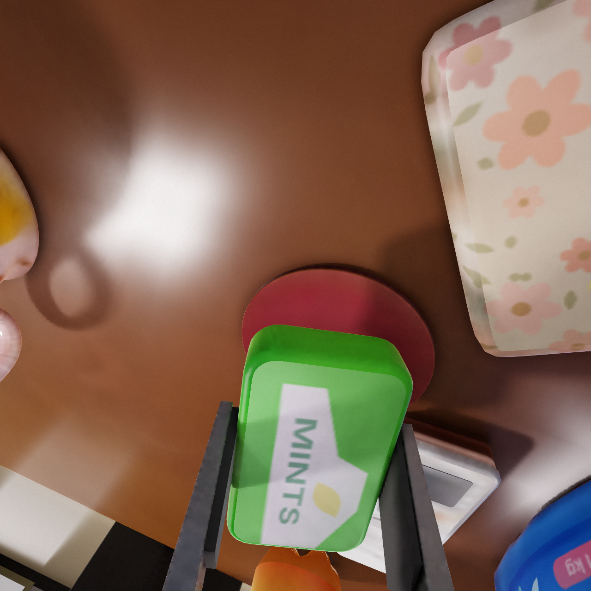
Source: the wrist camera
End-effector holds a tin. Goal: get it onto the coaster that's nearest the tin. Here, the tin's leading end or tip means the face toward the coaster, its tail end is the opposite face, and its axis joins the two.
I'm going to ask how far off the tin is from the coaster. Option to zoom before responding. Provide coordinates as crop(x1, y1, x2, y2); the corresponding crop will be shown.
crop(140, 210, 490, 560)
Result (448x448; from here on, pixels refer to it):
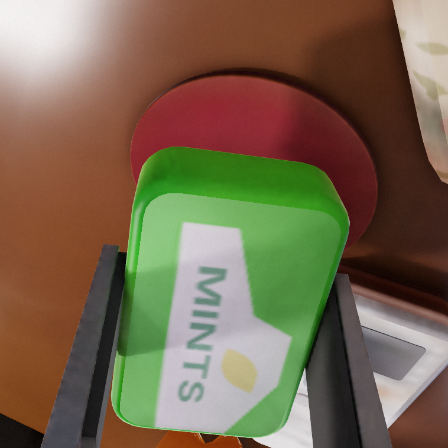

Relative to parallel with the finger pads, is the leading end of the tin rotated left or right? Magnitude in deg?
0°

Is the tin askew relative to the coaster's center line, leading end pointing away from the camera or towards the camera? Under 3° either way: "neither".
away

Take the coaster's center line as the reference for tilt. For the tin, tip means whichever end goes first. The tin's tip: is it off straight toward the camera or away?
Away, by 14°.

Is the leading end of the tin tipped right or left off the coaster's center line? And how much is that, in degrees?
left, 14°

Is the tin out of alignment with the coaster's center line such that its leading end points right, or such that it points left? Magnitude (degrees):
left, 14°

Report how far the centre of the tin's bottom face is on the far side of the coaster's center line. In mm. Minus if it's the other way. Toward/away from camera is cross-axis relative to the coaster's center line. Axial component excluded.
0.2

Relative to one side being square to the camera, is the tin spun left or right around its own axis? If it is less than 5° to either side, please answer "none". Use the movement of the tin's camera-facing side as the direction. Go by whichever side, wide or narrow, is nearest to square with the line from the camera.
right
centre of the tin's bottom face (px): (217, 275)
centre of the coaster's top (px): (245, 185)
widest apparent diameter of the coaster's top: 255 px
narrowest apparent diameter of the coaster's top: 189 px
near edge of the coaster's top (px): (276, 80)
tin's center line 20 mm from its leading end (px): (220, 330)
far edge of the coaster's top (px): (221, 263)
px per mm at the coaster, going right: 2.7
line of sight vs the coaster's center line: 43°
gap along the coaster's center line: 41.2 mm
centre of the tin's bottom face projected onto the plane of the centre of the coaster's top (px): (244, 185)
